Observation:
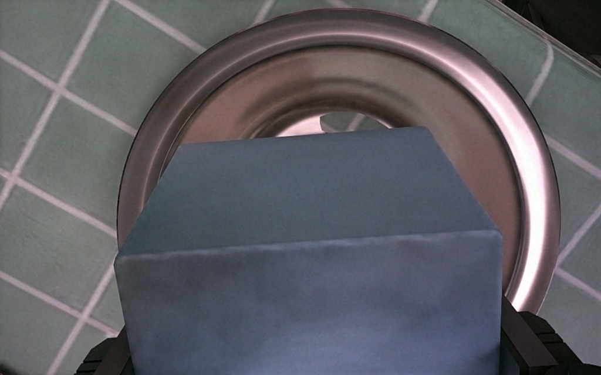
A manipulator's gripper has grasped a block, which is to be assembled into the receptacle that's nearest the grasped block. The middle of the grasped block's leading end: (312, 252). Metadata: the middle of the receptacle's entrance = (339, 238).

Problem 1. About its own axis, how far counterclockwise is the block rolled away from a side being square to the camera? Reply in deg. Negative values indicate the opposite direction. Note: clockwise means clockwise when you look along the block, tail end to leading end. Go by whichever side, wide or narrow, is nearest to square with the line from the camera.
1
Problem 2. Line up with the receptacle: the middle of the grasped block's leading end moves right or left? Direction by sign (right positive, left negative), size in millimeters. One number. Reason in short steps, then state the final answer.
Leading end at (312, 252), receptacle at (339, 238)
Gap along the axis ≈ 11.4 mm
Pushed straight in, it lands at (311, 238)
Its miss has a component of 28.1 px left
Scale that way ≈ 3.31 px/mm
Offset = 28.1 / 3.31 = 8.5 mm
Final answer: 8.5
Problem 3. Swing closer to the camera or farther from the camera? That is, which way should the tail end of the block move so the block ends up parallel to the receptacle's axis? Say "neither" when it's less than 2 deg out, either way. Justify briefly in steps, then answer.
If it were straight, the block would be seen about 21° from end-on
It's seen about 26° from end-on
Its tail end leans 26 - 21 = 5° farther from the camera, so its leading end points closer to the camera
Final answer: closer
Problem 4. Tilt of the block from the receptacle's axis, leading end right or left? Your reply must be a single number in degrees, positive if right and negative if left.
1
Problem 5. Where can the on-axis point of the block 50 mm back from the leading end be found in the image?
(318, 355)
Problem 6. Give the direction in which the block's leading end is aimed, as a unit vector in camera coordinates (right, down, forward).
[-0.01, -0.35, 0.94]
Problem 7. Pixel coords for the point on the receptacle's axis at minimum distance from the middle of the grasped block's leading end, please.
(342, 252)
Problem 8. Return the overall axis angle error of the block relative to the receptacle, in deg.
5 deg
